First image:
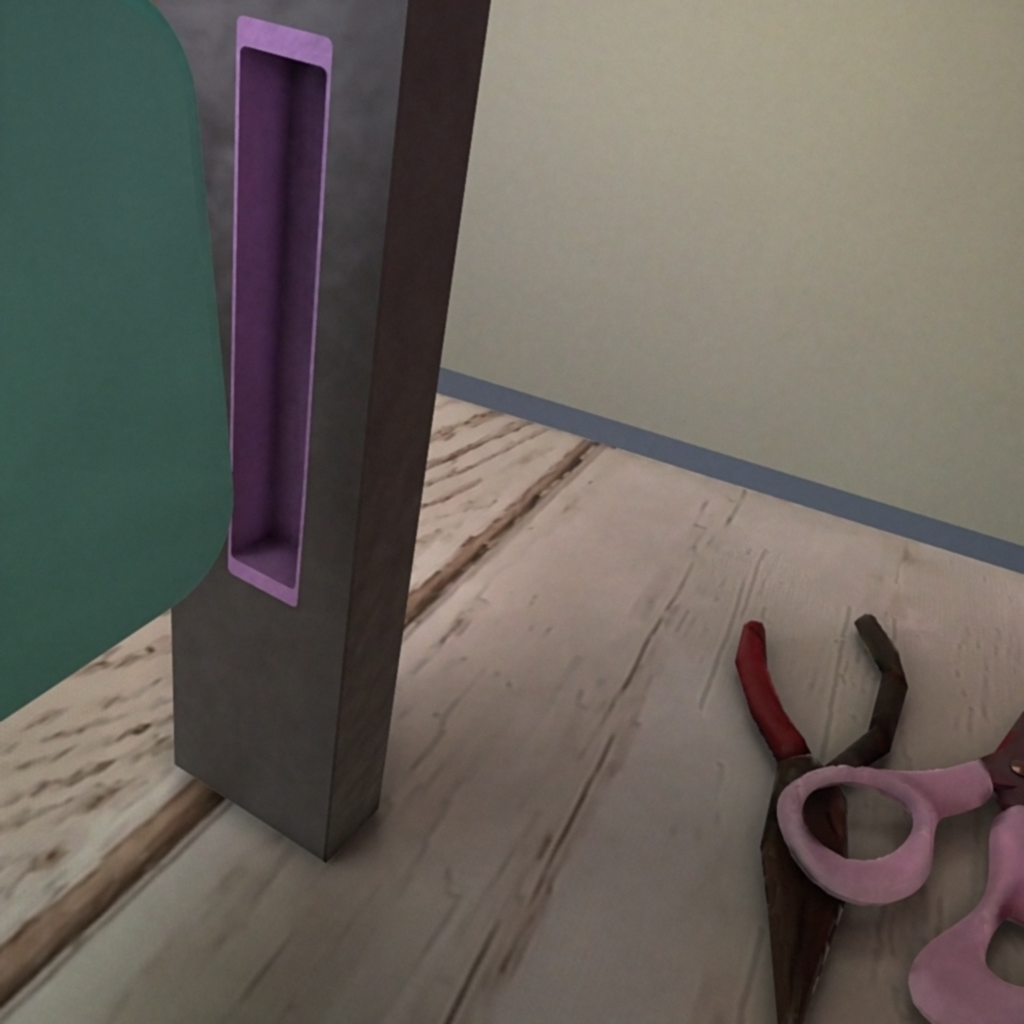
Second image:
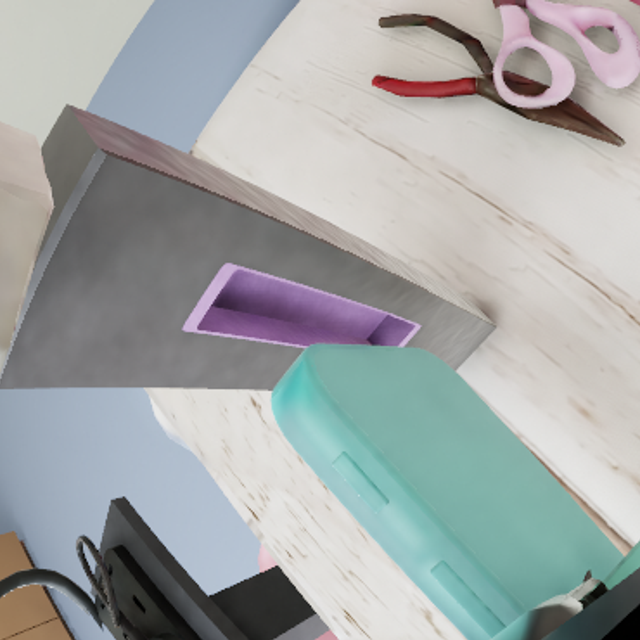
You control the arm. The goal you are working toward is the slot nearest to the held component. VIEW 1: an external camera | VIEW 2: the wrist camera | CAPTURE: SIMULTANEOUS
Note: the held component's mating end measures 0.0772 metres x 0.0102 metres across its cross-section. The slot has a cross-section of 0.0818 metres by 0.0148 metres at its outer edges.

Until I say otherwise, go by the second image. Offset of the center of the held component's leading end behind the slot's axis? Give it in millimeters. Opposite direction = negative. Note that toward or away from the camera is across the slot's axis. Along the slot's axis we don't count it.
-13

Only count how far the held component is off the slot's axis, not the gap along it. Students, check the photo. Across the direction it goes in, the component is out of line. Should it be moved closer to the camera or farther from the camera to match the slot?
Farther

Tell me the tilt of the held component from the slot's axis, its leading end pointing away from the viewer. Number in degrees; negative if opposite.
-7

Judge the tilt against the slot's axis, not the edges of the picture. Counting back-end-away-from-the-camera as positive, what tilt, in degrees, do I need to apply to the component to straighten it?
-7 degrees
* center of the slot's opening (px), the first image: [271, 353]
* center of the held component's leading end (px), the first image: [192, 310]
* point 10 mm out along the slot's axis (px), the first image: [223, 370]
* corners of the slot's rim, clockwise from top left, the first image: [240, 44], [329, 68], [296, 591], [230, 557]
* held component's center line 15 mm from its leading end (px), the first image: [90, 350]
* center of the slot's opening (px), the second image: [330, 324]
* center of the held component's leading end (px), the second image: [364, 360]
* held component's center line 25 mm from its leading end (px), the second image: [442, 446]
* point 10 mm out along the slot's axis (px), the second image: [354, 351]
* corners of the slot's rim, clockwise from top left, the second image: [237, 267], [417, 324], [386, 360], [195, 329]
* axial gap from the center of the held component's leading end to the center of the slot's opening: 20 mm
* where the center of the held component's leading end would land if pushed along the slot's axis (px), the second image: [311, 304]
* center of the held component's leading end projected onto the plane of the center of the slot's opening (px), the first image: [296, 281]

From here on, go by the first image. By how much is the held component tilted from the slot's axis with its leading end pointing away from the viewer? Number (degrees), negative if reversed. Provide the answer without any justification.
-5

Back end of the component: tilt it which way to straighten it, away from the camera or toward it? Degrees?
Toward the camera, 5°
